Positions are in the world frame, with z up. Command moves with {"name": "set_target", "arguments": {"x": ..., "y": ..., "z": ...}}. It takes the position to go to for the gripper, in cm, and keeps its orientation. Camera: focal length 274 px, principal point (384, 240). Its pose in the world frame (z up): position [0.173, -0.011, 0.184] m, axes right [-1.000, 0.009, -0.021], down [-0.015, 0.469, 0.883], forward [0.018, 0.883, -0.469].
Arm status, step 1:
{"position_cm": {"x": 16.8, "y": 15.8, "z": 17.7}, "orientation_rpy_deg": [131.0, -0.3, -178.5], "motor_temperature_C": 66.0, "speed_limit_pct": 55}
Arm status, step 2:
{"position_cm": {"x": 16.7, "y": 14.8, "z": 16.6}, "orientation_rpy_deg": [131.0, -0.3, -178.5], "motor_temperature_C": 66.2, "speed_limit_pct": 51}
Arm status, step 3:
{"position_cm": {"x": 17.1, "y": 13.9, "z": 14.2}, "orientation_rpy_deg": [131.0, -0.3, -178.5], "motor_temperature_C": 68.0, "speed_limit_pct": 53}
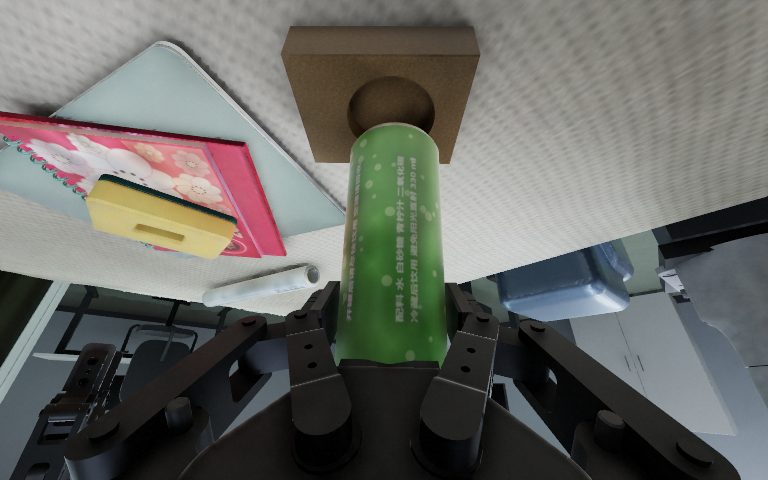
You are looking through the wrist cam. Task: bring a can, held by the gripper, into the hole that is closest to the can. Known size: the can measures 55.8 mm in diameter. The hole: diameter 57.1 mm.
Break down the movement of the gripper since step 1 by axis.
{"x": 0.3, "y": -1.9, "z": -3.5}
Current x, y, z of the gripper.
{"x": 17.1, "y": 13.9, "z": 14.2}
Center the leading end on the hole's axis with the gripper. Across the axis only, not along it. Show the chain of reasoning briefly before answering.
Now at {"x": 17.1, "y": 13.9, "z": 14.2}
Move by {"x": 0.3, "y": -0.8, "z": 0.0}
x: 17.1 + 0.3 = 17.4
y: 13.9 - 0.8 = 13.1
z: 14.2 + 0.0 = 14.2
Answer: {"name": "set_target", "arguments": {"x": 17.4, "y": 13.1, "z": 14.2}}
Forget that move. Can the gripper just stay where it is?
{"name": "set_target", "arguments": {"x": 17.1, "y": 13.9, "z": 14.2}}
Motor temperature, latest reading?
68.0 C
